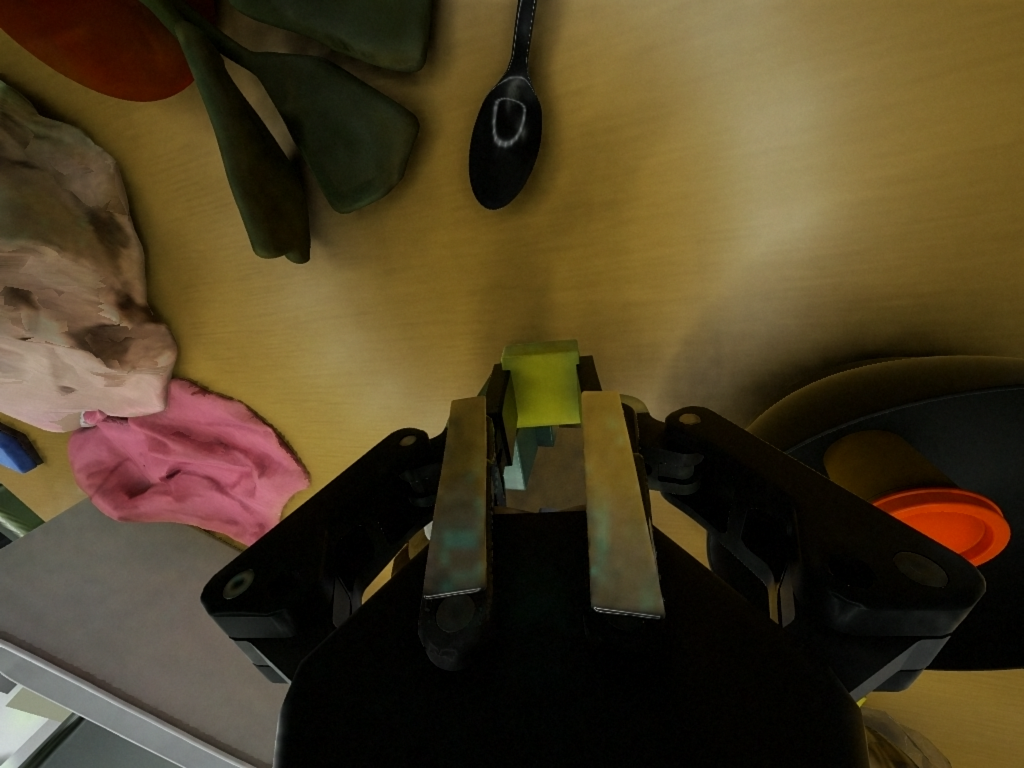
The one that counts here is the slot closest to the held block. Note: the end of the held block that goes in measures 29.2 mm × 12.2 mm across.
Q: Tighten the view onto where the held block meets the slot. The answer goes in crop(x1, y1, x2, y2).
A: crop(420, 310, 680, 570)
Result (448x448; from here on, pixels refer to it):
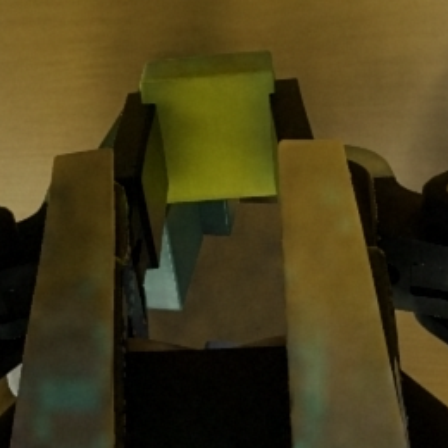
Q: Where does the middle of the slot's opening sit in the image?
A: (256, 366)
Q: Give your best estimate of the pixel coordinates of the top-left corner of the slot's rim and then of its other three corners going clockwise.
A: (206, 339), (317, 351), (313, 397), (194, 382)
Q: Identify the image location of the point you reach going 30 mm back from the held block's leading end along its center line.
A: (206, 76)
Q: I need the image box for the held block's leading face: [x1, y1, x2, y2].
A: [160, 170, 280, 205]
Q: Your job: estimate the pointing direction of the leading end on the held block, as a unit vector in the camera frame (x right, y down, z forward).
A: [0.14, 0.87, 0.48]
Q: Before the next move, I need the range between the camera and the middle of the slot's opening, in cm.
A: 19.8 cm
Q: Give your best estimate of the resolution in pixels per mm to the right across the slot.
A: 3.5
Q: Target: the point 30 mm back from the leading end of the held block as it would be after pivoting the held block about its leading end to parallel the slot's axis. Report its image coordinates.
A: (204, 76)
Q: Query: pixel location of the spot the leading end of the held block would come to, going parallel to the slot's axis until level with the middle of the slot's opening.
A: (244, 359)
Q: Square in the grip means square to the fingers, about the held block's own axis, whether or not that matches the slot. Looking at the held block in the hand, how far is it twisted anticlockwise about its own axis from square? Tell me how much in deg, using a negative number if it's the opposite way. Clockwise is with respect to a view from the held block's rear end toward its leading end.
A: -1
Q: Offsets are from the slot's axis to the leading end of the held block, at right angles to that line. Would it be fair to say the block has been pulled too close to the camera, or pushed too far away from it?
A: pushed
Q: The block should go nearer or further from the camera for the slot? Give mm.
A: Nearer, 3 mm.
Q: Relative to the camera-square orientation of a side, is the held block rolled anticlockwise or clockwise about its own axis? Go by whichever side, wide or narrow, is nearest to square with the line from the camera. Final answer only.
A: Clockwise
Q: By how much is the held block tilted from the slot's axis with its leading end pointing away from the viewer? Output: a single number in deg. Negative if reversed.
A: -1
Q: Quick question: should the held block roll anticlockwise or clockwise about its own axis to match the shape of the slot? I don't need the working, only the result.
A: Clockwise
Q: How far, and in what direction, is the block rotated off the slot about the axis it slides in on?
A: 11 degrees counterclockwise
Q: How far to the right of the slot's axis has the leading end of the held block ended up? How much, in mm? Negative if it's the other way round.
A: -3
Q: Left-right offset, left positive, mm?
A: 3 mm
